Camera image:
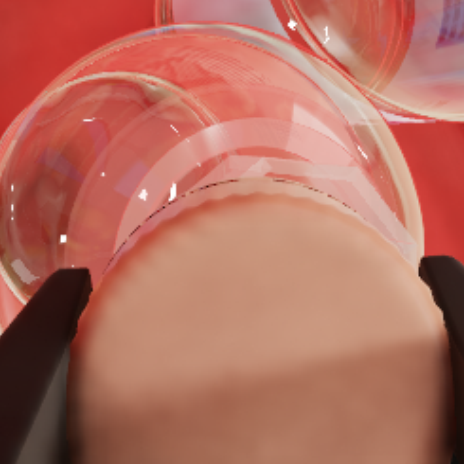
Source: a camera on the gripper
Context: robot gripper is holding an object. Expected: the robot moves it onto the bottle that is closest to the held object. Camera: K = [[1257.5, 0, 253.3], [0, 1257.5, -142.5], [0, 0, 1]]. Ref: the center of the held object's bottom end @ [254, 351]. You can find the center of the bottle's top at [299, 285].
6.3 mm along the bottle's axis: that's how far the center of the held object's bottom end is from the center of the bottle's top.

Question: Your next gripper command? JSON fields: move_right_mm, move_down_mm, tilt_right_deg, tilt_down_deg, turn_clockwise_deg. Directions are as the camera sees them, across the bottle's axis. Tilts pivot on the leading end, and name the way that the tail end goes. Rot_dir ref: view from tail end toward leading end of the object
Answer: {"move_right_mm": 5.6, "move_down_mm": -4.7, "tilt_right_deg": 10, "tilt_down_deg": -1, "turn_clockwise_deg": 0}
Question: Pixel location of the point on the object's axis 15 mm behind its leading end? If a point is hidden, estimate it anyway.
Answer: [260, 386]
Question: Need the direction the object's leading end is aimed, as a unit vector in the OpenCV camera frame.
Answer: [-0.03, 0.20, 0.98]
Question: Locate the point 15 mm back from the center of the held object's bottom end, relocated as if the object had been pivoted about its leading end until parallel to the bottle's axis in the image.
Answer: [294, 382]
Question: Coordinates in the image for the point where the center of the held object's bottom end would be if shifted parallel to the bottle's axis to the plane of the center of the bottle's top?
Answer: [241, 340]
